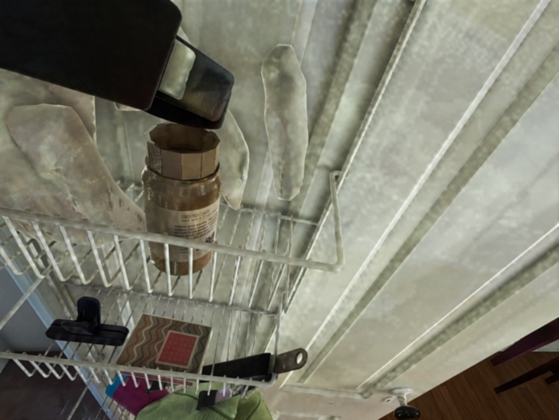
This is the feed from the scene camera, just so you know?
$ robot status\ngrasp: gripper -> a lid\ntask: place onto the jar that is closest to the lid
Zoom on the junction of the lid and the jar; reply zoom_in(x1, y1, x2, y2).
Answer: zoom_in(100, 30, 270, 200)
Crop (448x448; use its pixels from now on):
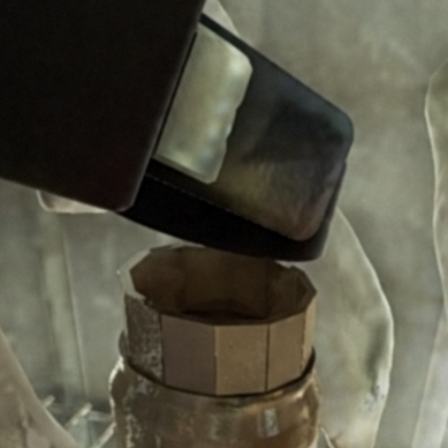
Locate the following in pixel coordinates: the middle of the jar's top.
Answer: [221, 279]
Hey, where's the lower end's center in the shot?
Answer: [210, 218]
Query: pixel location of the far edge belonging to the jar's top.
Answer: [220, 242]
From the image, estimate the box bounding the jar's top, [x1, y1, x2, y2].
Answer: [118, 241, 315, 325]
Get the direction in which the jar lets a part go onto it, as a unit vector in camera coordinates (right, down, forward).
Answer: [-0.23, 0.76, 0.60]
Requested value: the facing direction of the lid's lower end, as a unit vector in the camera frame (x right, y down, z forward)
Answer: [-0.33, 0.84, 0.43]
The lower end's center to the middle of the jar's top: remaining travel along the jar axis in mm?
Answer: 13.4 mm
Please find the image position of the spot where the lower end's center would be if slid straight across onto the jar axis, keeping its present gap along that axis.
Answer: [221, 216]
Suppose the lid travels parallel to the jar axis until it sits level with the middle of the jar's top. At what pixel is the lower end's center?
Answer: [211, 282]
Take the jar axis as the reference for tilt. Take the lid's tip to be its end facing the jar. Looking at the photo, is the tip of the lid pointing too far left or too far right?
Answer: It's pointing too far left.
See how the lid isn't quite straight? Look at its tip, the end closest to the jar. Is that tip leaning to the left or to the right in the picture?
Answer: Left
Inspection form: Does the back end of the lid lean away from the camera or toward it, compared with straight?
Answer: The back end leans 8° away from the camera.
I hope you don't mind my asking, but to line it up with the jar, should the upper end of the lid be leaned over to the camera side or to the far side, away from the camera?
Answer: Camera side
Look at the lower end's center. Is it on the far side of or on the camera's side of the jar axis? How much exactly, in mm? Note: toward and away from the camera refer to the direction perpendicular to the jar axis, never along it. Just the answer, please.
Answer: 1.6 mm to the camera's side
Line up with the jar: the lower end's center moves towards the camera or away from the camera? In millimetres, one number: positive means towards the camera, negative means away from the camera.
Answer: -1.6
